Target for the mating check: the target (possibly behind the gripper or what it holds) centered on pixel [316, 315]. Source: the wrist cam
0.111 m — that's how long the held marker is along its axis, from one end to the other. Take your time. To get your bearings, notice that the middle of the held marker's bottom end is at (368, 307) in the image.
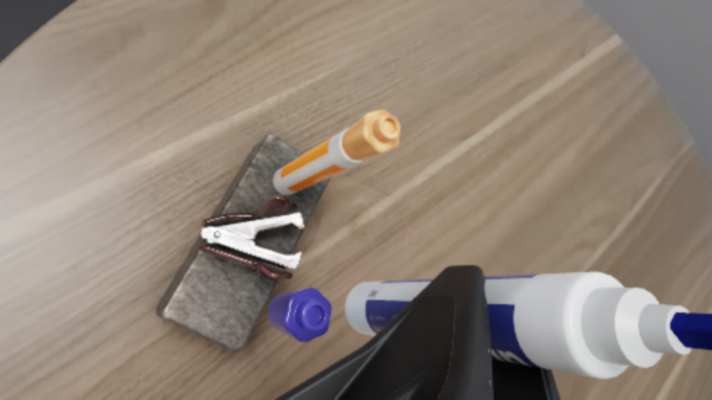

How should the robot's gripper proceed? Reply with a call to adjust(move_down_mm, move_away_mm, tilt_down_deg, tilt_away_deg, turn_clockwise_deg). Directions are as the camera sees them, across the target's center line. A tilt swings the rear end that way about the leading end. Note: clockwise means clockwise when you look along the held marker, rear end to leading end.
adjust(4.1, -12.7, 0, 5, 0)
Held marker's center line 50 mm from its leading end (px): (455, 313)
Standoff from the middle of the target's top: 14 mm
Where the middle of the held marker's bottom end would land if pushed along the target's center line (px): (348, 306)
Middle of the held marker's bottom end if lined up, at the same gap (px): (333, 317)
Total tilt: 5.2°
